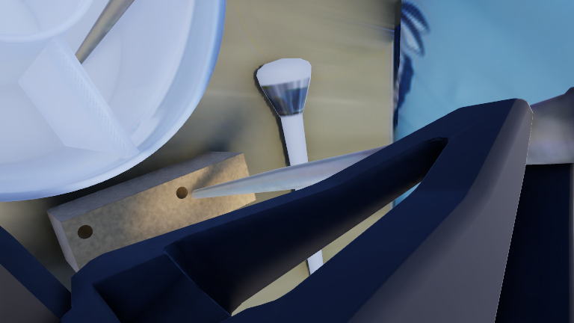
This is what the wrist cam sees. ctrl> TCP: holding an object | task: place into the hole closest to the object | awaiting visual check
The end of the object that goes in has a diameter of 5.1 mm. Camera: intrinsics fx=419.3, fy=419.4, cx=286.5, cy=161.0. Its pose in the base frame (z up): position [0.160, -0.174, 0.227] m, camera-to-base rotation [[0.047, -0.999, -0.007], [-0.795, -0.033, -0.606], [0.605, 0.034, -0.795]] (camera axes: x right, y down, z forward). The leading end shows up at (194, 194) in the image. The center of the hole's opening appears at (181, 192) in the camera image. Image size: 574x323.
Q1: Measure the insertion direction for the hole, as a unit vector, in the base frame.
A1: [0.00, 0.00, -1.00]
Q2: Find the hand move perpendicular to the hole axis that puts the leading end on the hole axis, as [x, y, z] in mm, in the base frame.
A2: [0.0, 2.2, 0.0]
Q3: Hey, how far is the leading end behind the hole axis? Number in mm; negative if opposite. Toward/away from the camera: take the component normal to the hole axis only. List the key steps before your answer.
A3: Leading end at (194, 194), hole at (181, 192)
Gap along the axis ≈ 9.3 mm
Pushed straight in, it lands at (186, 192)
Its miss has a component of 4.2 px away from the viewer
Scale that way ≈ 1.96 px/mm
Offset = 4.2 / 1.96 = 2.1 mm
Answer: 2.1
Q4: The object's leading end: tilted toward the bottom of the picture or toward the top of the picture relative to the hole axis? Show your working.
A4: Leading end at (194, 194)
50 mm back along its center line: (250, 184)
If it were straight, that would be at (253, 207)
The difference has a component of 21.5 px toward the top of the picture
At about 2.75 px/mm, that's 21.5 / 2.75 = 7.8 mm
Its back end leans asin(7.8 / 50) = 9° that way, so its leading end points toward the bottom of the picture
Answer: Down
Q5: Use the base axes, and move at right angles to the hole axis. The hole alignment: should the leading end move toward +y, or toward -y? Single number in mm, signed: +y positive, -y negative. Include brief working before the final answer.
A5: Move toward the bottom of the picture ≈ 0.5 mm, along [-0.98, 0.22, 0.00]
Move away from the viewer ≈ -2.1 mm, along [-0.22, -0.98, 0.00]
y: 0.5 × 0.22 + -2.1 × -0.98 = 2.2 mm
Answer: 2.2
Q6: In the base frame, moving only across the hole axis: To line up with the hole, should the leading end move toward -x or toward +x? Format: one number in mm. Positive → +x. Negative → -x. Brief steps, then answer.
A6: Move toward the bottom of the picture ≈ 0.5 mm, along [-0.98, 0.22, 0.00]
Move away from the viewer ≈ -2.1 mm, along [-0.22, -0.98, 0.00]
x: 0.5 × -0.98 + -2.1 × -0.22 = 0.0 mm
Answer: 0.0
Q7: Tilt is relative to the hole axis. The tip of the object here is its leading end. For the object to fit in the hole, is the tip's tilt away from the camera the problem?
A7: Yes
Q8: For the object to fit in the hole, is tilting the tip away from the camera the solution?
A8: No
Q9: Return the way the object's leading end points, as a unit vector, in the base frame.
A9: [-0.17, -0.03, -0.99]
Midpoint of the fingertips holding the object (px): (515, 133)
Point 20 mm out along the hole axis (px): (200, 197)
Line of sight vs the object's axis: 24°
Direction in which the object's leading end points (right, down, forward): [-0.58, 0.13, 0.80]
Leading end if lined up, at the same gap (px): (190, 194)
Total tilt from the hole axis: 10°
